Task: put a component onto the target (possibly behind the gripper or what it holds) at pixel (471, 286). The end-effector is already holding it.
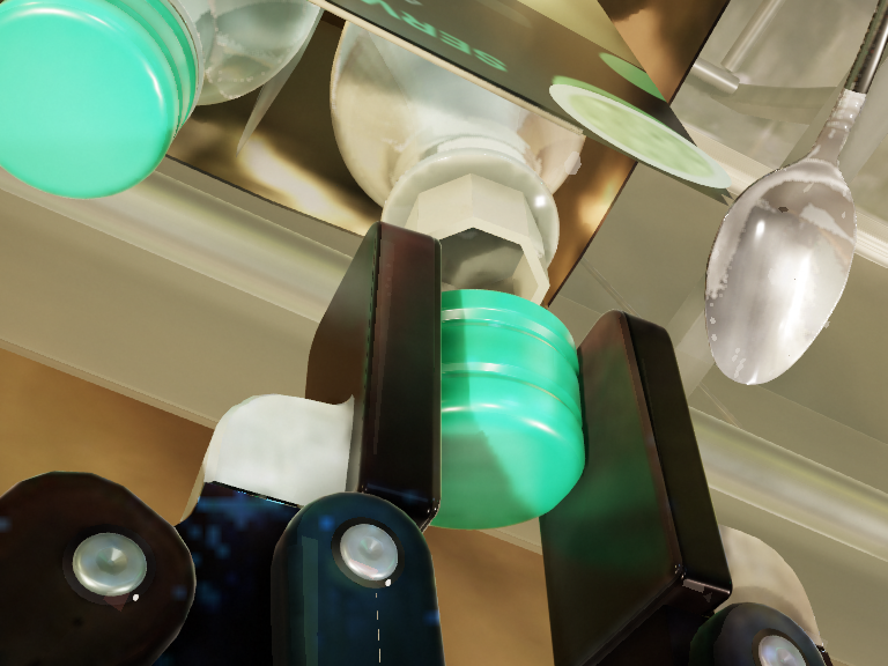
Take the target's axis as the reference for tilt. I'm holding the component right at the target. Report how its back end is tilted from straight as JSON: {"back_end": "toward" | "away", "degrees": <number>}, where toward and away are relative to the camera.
{"back_end": "away", "degrees": 17.2}
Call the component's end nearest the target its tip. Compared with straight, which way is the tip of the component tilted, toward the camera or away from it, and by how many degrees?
Toward the camera, 17.2°
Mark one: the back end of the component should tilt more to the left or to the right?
right
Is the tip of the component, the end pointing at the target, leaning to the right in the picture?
Yes
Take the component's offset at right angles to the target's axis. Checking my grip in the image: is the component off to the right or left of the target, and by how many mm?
Left, 0.6 mm
